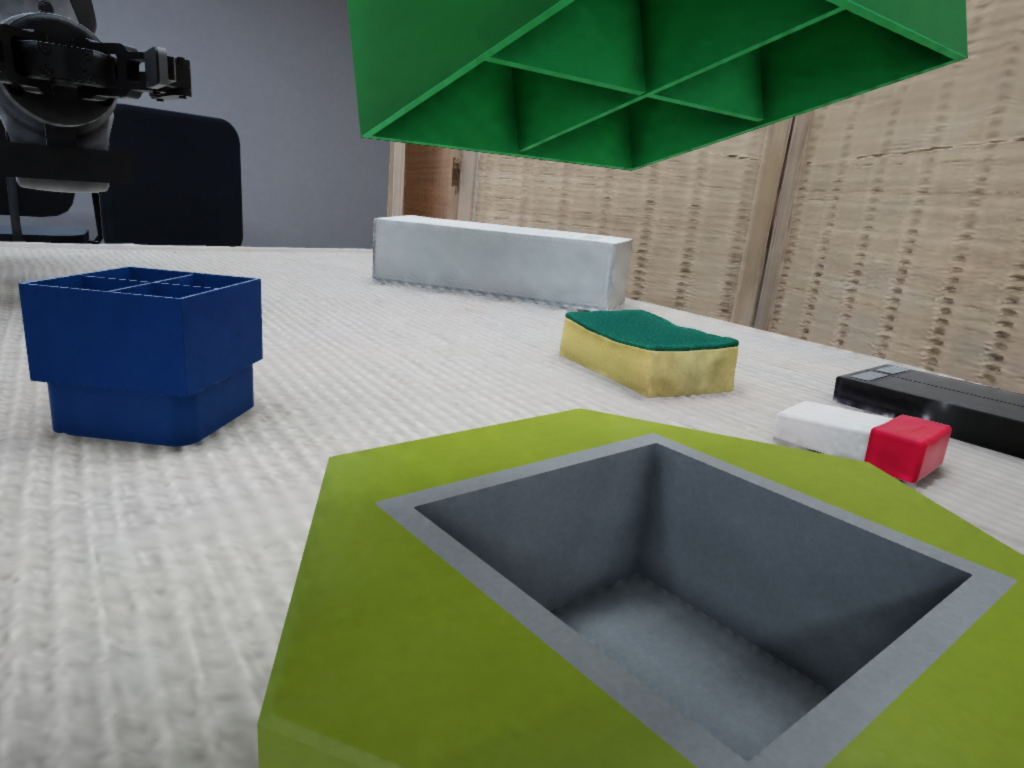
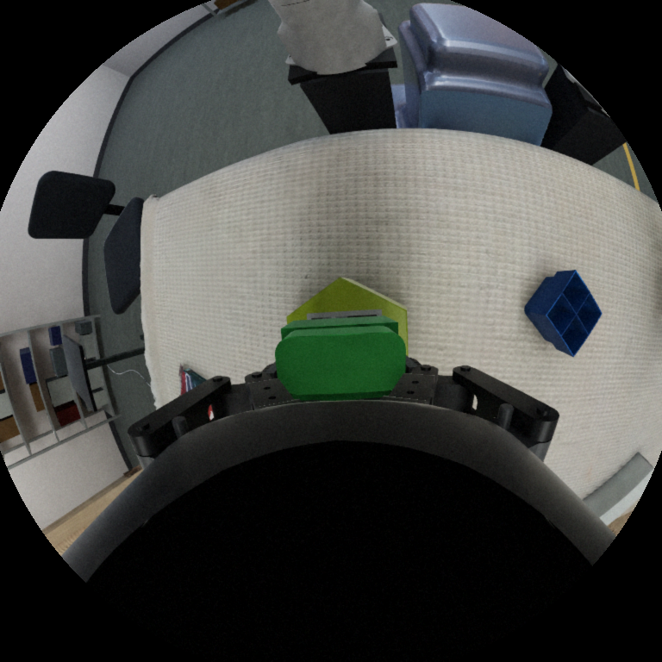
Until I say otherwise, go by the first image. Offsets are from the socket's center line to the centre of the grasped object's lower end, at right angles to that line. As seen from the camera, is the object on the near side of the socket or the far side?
far
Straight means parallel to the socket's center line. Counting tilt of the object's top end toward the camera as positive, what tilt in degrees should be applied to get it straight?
10°
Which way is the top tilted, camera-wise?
Away from the camera.
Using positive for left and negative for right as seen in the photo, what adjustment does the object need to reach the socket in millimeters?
-15.3 mm
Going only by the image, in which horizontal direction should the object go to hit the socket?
Rightward
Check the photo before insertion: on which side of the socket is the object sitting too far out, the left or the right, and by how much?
The left, 15.3 mm
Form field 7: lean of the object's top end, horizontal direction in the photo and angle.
Left, 12°
